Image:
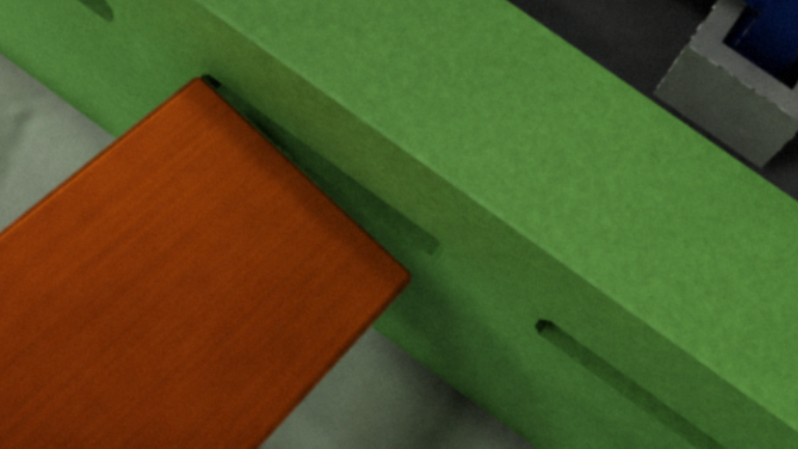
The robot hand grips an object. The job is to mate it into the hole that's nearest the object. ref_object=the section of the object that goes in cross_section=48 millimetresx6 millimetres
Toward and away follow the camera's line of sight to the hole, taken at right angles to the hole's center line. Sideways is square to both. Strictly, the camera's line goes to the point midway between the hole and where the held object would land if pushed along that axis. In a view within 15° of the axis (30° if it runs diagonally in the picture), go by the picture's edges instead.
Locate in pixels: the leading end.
[305, 178]
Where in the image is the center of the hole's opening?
[320, 165]
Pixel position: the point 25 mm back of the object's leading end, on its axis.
[192, 283]
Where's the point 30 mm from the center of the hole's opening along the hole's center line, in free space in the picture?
[195, 304]
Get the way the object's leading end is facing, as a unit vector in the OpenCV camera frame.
[0.58, -0.62, 0.54]
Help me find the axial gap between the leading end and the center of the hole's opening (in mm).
3.4
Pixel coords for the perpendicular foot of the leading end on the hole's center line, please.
[307, 180]
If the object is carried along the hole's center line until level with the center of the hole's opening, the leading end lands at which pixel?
[319, 164]
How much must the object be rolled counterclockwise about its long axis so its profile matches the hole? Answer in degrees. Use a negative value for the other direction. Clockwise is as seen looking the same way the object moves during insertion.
9
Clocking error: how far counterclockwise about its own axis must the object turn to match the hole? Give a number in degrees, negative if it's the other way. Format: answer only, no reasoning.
9
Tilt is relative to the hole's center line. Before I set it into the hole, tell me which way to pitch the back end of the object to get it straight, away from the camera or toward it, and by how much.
Away from the camera by 3°
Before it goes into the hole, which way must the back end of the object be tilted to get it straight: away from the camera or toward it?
The back end must be tilted 3° away from the camera.
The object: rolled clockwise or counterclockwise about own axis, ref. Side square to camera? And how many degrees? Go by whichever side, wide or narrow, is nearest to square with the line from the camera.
7 deg counterclockwise
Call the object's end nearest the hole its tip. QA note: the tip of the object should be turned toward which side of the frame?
Left
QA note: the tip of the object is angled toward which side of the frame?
Right
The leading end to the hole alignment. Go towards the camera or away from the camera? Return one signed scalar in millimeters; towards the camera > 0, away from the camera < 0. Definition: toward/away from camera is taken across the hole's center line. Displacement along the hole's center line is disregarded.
-0.1
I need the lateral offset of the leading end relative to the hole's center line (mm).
0.4
